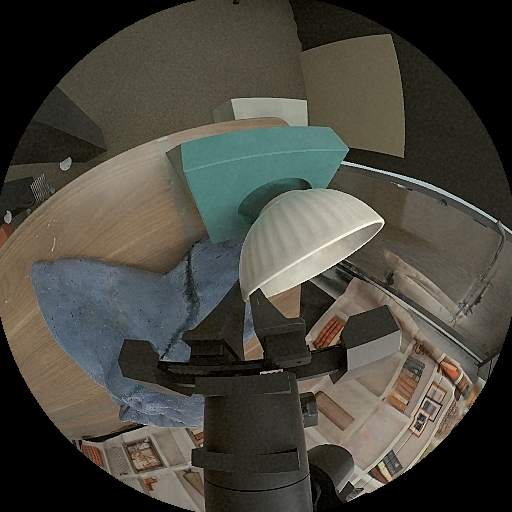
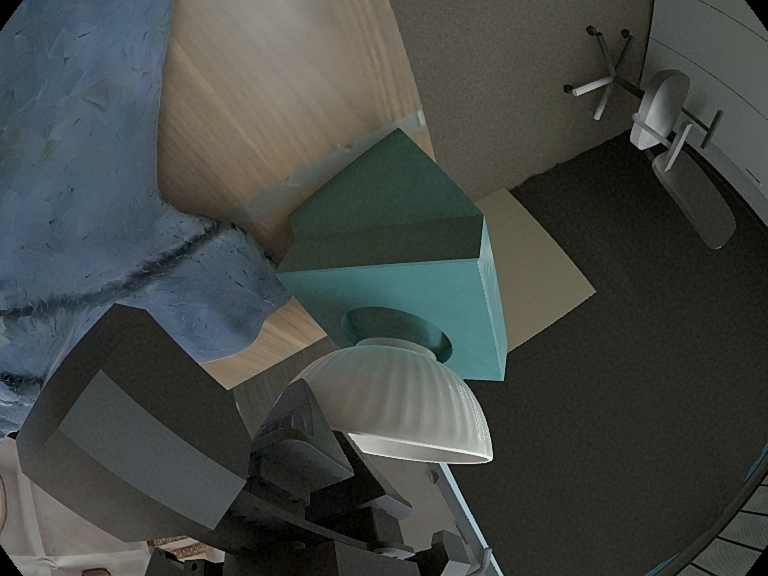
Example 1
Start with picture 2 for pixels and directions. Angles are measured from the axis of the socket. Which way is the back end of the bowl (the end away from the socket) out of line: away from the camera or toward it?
Away from the camera
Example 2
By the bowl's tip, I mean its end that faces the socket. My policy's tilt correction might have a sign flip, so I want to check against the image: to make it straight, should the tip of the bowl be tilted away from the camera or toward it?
The tip should be tilted away from the camera.
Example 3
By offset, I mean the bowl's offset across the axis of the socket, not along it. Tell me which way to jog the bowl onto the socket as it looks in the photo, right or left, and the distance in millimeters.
Left, 3 millimeters
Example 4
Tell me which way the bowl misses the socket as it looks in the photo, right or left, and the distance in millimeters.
Right, 3 millimeters
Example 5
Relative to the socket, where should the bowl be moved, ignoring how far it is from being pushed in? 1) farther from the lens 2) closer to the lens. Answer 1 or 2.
2
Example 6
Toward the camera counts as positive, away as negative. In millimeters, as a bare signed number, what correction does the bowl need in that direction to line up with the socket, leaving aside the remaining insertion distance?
4
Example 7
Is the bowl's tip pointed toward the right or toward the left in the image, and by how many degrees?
Toward the left, 6°
